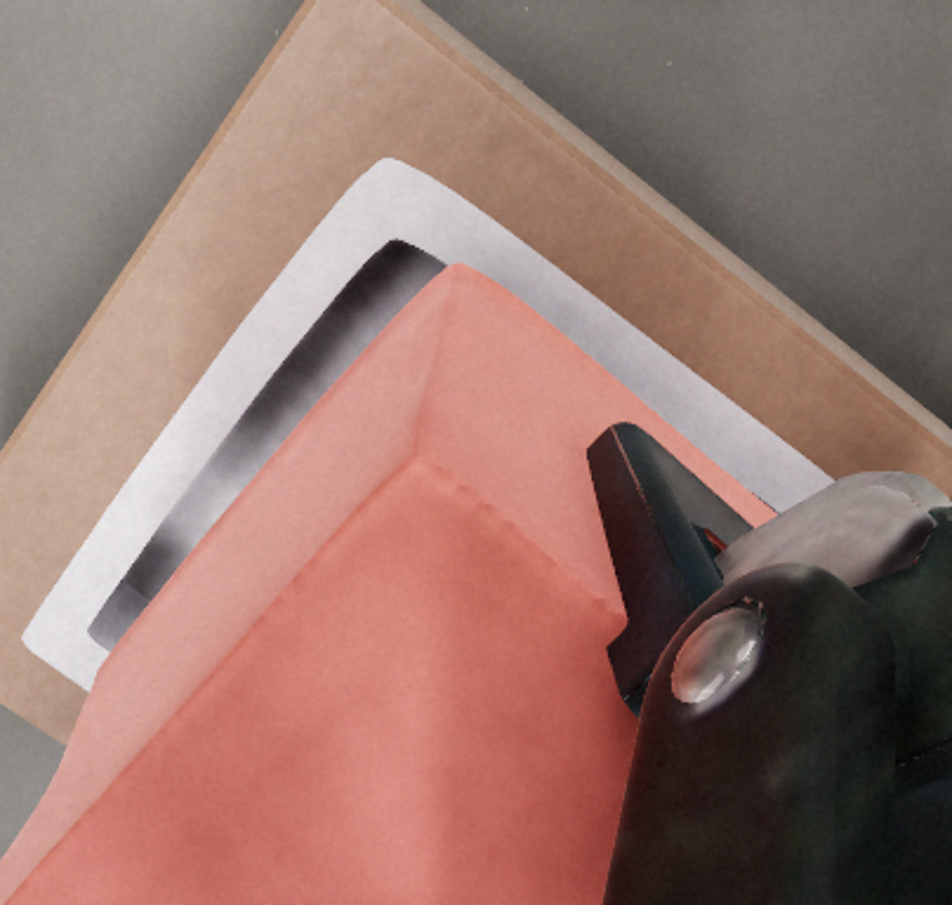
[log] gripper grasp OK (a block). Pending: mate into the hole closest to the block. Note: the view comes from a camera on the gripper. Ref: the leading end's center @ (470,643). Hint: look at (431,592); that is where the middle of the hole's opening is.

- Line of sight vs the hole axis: 28°
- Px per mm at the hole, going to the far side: 7.4
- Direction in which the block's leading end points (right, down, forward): [0.11, -0.29, 0.95]
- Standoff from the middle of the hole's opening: 12 mm
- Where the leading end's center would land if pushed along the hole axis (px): (471,592)
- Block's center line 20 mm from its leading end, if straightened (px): (469,751)

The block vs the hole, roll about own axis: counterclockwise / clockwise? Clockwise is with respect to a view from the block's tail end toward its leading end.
Clockwise

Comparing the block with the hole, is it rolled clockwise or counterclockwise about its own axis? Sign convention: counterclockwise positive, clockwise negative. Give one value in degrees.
-3

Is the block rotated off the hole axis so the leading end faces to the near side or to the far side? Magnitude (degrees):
5° to the far side

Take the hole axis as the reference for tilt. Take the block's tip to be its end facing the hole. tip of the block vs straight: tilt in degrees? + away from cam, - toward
+5°

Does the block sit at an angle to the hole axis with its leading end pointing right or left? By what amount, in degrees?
1° right

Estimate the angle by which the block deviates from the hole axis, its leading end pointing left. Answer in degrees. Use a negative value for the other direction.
-1
